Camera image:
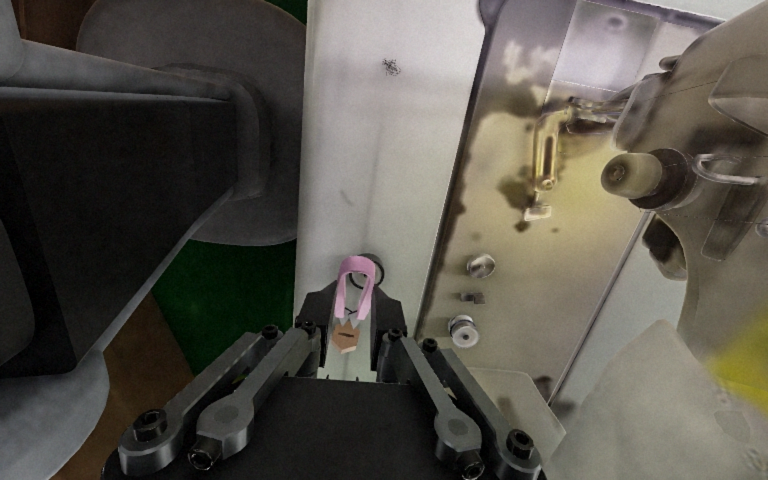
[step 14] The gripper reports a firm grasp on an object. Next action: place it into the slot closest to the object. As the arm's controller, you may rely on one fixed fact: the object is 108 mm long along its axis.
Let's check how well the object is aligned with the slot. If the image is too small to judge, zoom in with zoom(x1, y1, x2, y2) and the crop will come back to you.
zoom(290, 280, 390, 380)
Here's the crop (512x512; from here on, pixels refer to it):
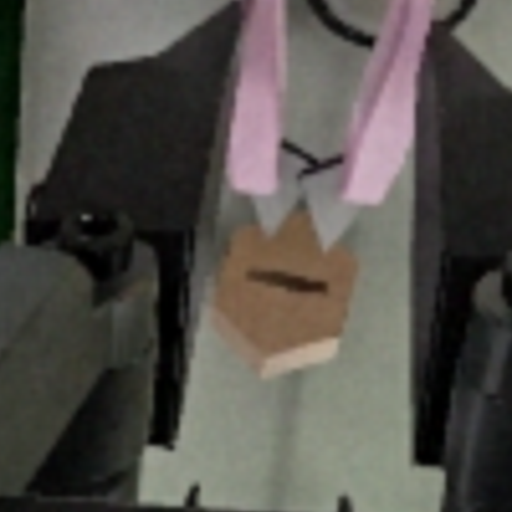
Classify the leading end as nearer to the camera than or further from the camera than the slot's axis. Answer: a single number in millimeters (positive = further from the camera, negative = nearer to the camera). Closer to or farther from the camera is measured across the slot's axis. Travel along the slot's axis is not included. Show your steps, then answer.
Leading end at (297, 242), slot at (287, 281)
Gap along the axis ≈ 33.7 mm
Pushed straight in, it lands at (282, 304)
Its miss has a component of 24.0 px nearer to the camera
Scale that way ≈ 5.69 px/mm
Offset = 24.0 / 5.69 = 4.2 mm
Answer: -4.2
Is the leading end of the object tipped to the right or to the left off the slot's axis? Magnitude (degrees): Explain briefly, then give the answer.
Leading end at (297, 242)
50 mm back along its center line: (318, 125)
If it were straight, that would be at (326, 118)
The difference has a component of 6.8 px to the left
At about 7.55 px/mm, that's 6.8 / 7.55 = 0.9 mm
Its back end leans asin(0.9 / 50) = 1° that way, so its leading end points to the right
Answer: 1° right
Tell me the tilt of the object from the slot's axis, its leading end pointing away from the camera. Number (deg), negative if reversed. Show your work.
If it were straight, the object would be seen about 19° from end-on
It's seen about 17° from end-on
Its back end leans 19 - 17 = 2° nearer to the camera, so its leading end points further from the camera
Answer: 2
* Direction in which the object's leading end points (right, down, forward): [-0.15, 0.55, 0.82]
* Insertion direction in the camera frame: [-0.18, 0.56, 0.81]
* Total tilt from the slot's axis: 2°
